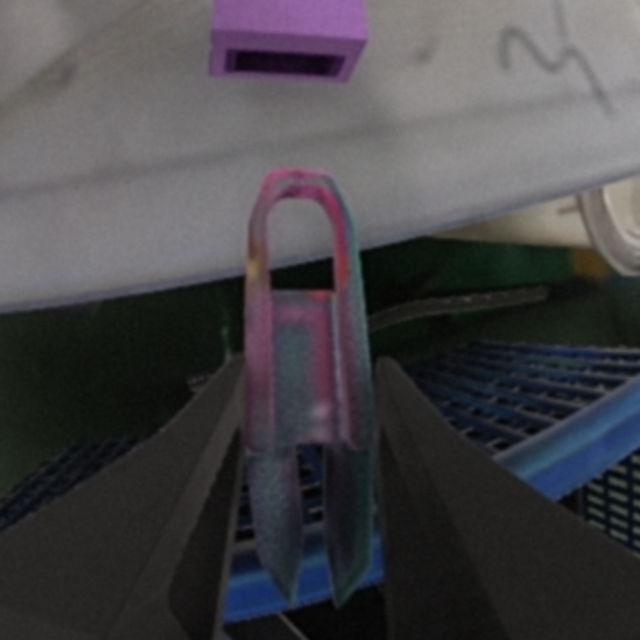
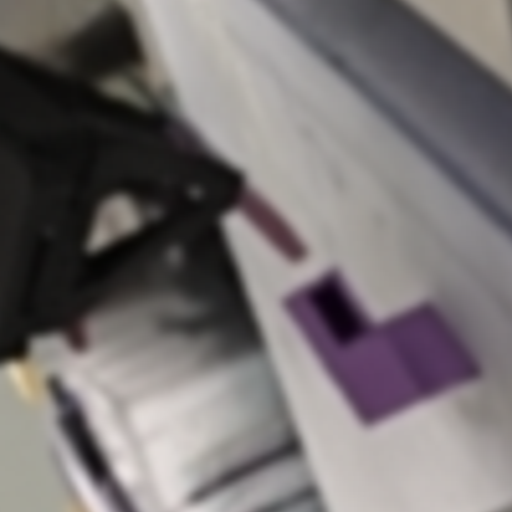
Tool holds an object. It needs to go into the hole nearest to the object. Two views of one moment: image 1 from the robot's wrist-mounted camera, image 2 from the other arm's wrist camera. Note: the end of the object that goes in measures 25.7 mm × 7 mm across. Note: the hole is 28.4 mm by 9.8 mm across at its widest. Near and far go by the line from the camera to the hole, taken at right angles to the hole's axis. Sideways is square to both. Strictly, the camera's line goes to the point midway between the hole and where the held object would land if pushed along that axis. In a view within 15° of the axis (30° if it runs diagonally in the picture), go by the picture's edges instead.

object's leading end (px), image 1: (298, 176)
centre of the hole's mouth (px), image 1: (284, 63)
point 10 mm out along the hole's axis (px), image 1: (285, 92)
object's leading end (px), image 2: (294, 248)
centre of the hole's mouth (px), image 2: (336, 311)
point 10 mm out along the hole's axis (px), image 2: (326, 295)
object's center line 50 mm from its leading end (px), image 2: (219, 170)
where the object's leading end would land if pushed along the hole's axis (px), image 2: (334, 308)
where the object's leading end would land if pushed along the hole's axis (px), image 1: (292, 63)

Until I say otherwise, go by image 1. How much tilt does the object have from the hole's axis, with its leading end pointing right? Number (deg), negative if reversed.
+1

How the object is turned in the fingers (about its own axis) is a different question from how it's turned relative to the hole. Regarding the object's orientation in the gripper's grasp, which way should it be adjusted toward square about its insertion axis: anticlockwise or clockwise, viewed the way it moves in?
Anticlockwise

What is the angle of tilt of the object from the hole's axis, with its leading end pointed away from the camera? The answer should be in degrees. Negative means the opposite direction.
+8

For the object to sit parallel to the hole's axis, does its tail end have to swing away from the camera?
yes

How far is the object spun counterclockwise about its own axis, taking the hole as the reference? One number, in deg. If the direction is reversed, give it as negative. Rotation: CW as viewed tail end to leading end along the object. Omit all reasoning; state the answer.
+2
